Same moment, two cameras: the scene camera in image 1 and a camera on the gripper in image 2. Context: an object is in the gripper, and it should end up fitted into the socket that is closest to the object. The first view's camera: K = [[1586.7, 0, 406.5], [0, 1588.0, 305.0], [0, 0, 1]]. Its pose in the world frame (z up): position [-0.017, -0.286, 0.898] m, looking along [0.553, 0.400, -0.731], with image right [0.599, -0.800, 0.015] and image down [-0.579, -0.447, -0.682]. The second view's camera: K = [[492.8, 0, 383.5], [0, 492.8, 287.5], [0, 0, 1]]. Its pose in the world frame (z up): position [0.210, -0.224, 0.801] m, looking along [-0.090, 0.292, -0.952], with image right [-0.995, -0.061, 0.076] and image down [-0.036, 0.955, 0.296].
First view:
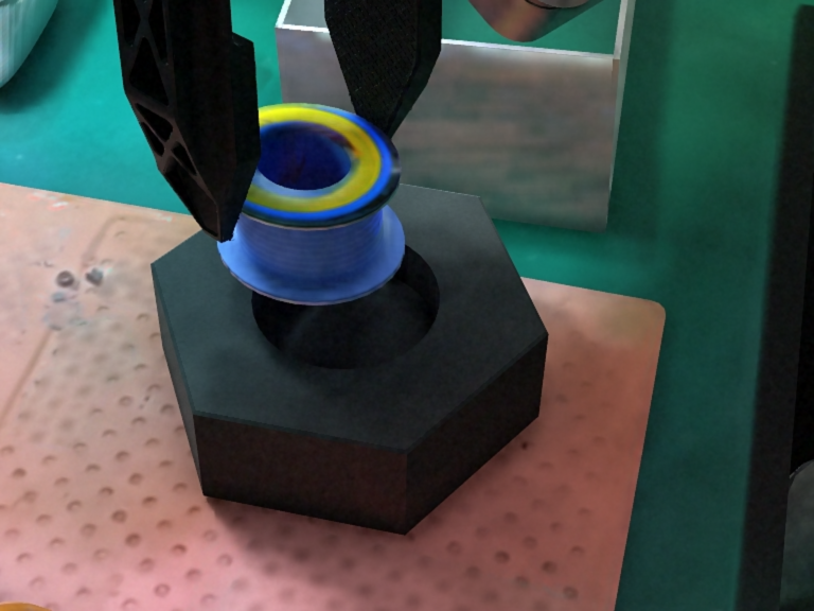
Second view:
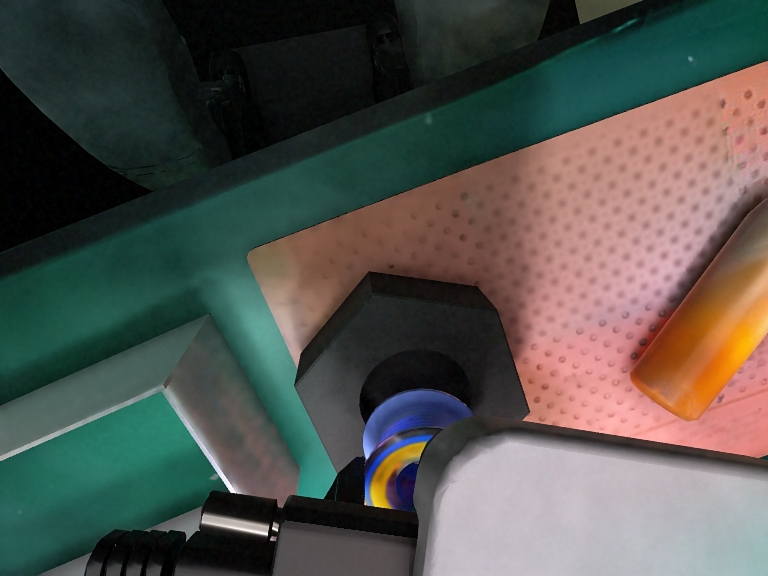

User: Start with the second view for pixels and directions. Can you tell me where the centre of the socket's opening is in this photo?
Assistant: (415, 400)
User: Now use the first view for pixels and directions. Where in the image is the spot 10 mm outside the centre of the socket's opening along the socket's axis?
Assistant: (345, 266)
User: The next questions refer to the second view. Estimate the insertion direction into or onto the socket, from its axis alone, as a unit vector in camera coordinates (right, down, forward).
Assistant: [-0.08, -0.30, 0.95]
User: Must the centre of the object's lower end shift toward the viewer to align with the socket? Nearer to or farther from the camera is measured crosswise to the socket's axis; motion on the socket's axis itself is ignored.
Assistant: yes
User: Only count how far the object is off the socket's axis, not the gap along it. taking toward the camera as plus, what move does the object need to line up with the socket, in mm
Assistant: +8.9 mm
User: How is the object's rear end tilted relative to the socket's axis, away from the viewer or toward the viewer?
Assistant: toward
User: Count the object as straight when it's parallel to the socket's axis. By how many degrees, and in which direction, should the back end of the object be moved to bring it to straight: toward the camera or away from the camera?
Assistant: 2°, away from the camera
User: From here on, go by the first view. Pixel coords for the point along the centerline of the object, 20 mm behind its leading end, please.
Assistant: (315, 170)
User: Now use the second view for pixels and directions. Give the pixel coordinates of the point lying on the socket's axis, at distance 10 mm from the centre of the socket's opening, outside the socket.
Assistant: (419, 414)
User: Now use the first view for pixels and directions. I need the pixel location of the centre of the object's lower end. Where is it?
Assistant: (311, 241)
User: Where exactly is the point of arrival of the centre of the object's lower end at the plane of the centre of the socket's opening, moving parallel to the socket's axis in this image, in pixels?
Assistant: (312, 282)
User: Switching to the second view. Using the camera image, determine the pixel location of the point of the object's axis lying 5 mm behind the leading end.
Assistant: (422, 448)
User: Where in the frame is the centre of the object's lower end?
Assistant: (421, 440)
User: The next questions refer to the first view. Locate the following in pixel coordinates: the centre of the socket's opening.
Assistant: (345, 296)
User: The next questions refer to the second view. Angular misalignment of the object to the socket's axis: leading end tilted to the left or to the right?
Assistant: right
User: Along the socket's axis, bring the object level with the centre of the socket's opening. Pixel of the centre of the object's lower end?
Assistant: (416, 420)
